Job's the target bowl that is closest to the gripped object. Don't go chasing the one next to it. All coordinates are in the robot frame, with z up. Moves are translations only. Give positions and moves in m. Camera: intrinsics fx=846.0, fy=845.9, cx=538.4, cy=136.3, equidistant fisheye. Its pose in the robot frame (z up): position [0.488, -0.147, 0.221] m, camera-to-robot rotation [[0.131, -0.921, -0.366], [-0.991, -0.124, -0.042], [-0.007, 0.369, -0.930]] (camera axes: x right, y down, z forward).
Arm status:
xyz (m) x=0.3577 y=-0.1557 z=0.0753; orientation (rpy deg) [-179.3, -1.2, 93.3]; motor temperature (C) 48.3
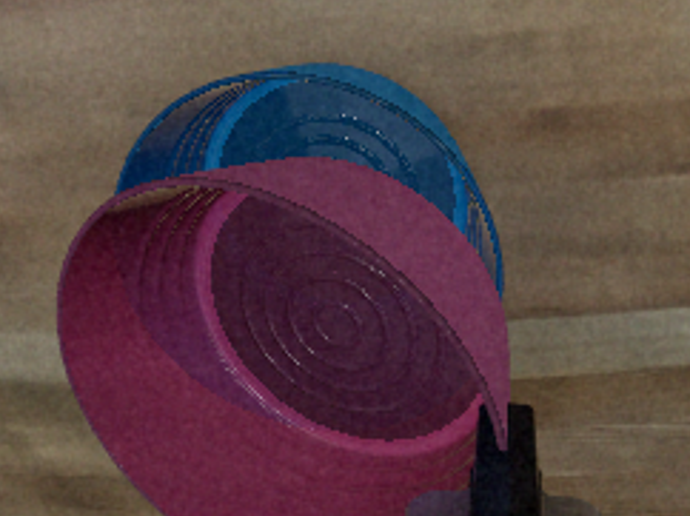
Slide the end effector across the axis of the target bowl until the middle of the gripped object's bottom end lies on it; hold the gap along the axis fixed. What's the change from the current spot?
x=0.0034 y=0.0161 z=0.0000

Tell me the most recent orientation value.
[-179.3, -1.2, 93.3]
